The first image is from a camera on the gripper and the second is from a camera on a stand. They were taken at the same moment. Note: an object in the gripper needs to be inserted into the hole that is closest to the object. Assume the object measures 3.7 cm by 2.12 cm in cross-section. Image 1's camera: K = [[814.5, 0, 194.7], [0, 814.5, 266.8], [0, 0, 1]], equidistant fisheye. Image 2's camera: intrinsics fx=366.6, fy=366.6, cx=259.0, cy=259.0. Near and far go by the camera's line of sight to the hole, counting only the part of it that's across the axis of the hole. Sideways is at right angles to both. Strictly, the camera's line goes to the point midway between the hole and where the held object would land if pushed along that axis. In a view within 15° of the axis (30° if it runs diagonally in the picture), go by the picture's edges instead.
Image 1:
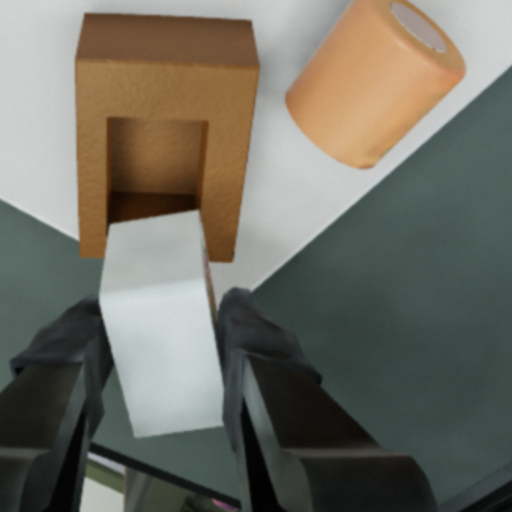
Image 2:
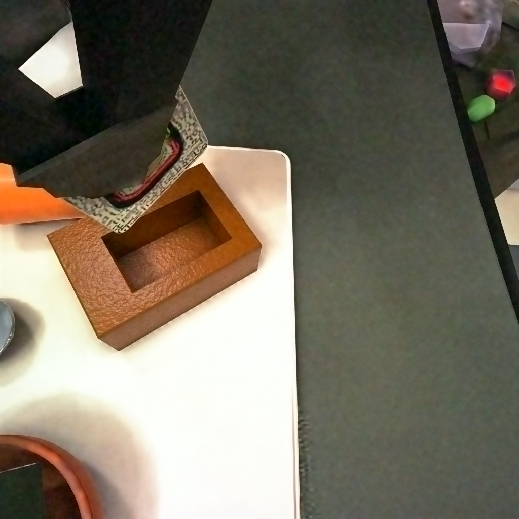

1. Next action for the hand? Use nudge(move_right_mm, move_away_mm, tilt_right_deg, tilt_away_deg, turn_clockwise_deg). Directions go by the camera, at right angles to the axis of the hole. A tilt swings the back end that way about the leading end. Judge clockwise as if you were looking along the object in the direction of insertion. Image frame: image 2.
nudge(0.3, -3.8, 15, 4, 13)
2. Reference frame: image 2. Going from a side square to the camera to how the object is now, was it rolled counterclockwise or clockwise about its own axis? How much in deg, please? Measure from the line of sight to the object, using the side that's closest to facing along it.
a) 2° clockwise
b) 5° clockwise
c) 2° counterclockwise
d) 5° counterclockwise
d
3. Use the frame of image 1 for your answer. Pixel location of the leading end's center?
[168, 280]
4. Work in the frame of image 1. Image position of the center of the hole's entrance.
[154, 182]
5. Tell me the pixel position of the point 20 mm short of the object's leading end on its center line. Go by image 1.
[168, 324]
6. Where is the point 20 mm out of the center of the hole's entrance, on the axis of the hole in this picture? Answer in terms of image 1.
[153, 230]
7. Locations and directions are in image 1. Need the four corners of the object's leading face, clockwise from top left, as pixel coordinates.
[110, 221], [199, 206], [221, 335], [140, 347]
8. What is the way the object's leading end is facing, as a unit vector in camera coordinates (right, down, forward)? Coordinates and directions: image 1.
[-0.03, -0.47, 0.88]
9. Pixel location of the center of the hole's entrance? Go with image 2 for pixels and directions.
[167, 237]
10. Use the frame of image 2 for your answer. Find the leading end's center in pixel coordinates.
[143, 169]
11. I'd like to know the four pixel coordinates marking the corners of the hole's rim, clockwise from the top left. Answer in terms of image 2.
[100, 236], [198, 189], [232, 238], [132, 293]
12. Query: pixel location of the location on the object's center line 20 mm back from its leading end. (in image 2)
[107, 130]
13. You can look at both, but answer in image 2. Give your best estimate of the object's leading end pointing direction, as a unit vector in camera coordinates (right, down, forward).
[0.14, 0.24, 0.96]
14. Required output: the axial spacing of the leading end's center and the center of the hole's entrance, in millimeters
38 mm
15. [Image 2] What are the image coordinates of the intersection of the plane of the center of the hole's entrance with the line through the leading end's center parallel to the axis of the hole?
[164, 229]
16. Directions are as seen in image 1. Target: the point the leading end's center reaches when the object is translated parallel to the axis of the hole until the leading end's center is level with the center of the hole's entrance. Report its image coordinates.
[168, 184]
